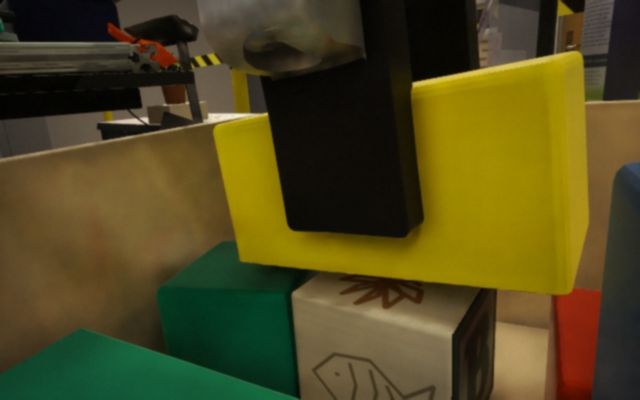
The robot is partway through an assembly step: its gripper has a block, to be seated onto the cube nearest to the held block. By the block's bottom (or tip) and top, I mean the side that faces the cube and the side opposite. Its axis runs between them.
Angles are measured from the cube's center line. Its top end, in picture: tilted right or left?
left
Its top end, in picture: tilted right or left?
left
